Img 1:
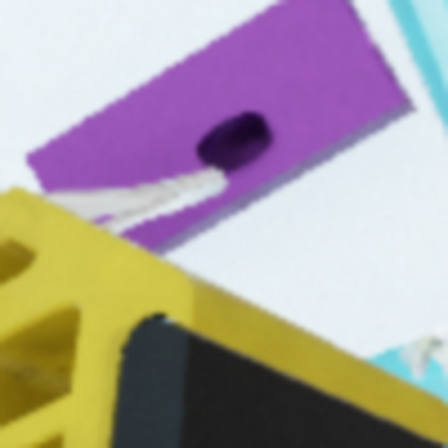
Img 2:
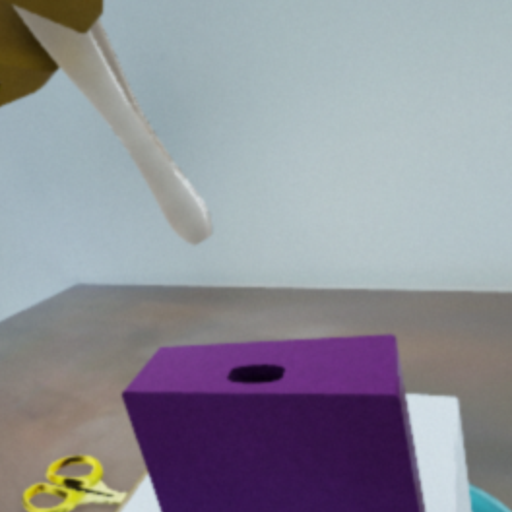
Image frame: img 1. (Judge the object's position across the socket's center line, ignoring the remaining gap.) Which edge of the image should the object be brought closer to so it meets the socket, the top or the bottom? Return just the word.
top

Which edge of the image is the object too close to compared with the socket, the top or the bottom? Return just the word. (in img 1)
bottom

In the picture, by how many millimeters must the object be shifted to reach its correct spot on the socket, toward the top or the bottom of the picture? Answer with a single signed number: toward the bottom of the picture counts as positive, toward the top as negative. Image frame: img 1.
-4.6 mm

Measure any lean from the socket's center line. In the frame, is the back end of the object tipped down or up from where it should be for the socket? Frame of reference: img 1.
down

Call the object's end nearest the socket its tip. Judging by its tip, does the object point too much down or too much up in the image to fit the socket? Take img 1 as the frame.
up

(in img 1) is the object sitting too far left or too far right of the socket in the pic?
too far right

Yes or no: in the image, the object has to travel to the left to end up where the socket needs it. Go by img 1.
Yes

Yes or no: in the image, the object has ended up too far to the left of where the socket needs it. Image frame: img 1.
No

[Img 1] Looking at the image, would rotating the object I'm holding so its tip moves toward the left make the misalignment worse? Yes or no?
No

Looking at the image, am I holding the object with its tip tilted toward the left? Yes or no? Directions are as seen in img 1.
No

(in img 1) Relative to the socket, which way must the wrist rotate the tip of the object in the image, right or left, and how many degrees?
Left, 18 degrees
